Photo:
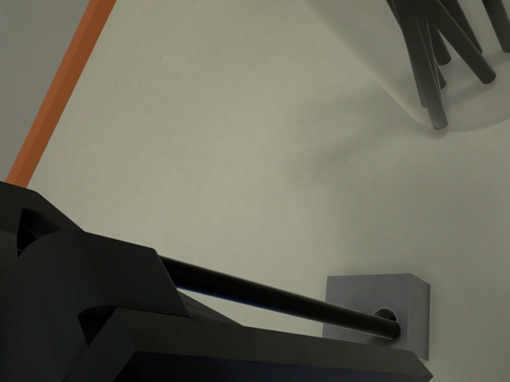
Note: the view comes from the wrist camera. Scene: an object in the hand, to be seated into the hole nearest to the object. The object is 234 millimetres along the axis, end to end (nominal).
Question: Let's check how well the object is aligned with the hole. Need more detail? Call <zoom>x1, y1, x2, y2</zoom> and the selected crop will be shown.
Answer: <zoom>340, 270, 440, 370</zoom>
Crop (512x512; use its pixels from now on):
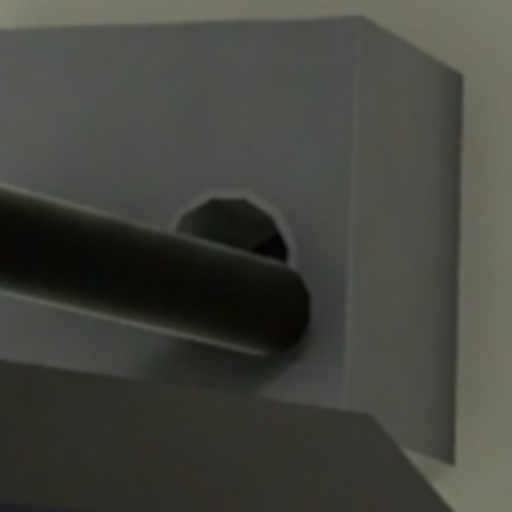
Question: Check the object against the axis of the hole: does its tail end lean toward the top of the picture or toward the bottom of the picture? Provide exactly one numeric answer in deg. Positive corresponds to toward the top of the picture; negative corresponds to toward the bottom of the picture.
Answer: -4
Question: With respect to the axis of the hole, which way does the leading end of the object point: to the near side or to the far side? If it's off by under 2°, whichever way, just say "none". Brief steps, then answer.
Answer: If it were straight, the object would be seen about 27° from end-on
It's seen about 32° from end-on
Its tail end leans 32 - 27 = 5° to the far side, so its leading end points to the near side
Answer: near side
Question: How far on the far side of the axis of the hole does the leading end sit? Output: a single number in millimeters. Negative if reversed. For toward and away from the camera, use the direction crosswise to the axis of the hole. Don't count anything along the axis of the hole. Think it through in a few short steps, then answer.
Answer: Leading end at (269, 307), hole at (224, 265)
Gap along the axis ≈ 2.9 mm
Pushed straight in, it lands at (283, 313)
Its miss has a component of 71.5 px to the near side
Scale that way ≈ 9.81 px/mm
Offset = 71.5 / 9.81 = 7.3 mm
Answer: -7.3
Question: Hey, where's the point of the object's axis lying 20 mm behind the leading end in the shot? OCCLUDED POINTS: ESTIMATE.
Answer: (149, 276)
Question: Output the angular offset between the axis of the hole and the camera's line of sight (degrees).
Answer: 28
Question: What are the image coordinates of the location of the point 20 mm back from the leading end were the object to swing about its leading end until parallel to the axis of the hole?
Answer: (168, 267)
